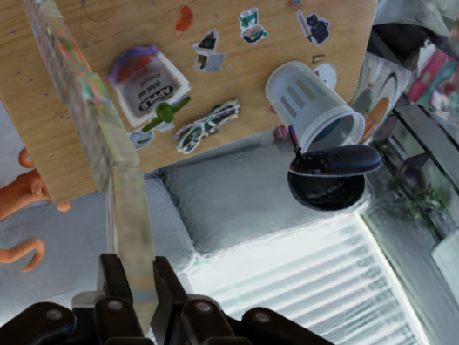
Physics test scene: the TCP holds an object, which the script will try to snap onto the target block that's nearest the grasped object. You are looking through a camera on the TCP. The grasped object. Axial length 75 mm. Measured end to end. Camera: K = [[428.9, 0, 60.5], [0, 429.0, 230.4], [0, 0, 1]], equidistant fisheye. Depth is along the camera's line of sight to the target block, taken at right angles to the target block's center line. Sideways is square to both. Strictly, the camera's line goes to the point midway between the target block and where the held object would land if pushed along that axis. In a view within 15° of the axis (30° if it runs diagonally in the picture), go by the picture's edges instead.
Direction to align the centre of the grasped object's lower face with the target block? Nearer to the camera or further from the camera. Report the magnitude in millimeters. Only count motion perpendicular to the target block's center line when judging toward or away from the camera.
Further, 2 mm
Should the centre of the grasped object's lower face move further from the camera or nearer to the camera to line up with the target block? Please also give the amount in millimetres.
Further, 2 mm
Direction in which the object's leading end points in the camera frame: [0.04, -0.73, 0.69]
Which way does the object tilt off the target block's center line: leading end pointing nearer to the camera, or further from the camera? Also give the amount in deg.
Further, 15 degrees
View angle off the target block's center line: 53 degrees
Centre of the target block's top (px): (119, 178)
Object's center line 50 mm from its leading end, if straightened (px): (159, 274)
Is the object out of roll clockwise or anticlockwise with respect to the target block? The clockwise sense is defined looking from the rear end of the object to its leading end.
Anticlockwise
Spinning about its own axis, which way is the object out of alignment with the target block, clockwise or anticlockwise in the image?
It's out anticlockwise.
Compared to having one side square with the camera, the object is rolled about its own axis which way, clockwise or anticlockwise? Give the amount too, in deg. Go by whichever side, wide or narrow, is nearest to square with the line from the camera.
Clockwise, 12 degrees
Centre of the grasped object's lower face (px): (123, 186)
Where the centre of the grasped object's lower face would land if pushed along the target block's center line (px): (118, 175)
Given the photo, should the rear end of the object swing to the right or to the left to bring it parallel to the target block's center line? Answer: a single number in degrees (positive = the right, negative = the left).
11
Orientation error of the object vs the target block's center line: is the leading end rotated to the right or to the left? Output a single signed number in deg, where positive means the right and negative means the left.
11
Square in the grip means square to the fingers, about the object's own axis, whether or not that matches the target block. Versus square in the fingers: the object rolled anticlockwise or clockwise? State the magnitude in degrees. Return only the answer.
Anticlockwise, 2 degrees
